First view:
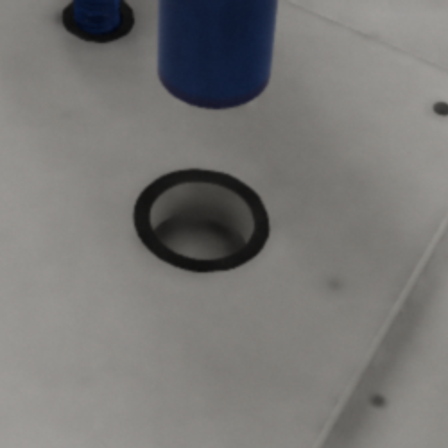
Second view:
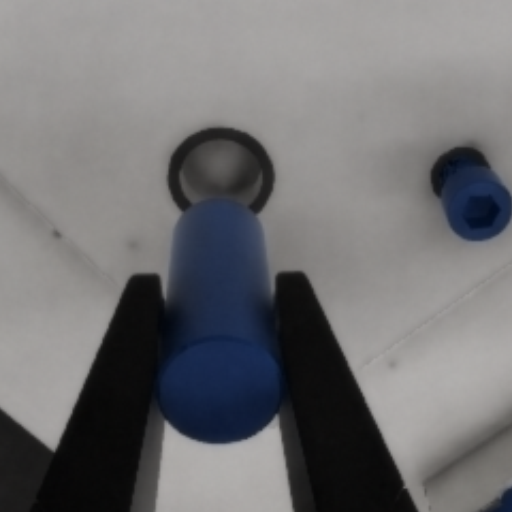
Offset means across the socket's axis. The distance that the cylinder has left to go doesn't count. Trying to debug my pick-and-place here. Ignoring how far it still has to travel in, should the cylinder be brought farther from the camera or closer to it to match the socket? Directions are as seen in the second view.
Farther

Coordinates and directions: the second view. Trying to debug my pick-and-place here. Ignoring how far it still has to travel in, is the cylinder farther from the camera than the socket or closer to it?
Closer

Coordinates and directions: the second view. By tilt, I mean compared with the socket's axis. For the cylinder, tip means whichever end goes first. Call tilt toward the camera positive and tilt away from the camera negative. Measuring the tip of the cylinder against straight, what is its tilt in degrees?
-3°
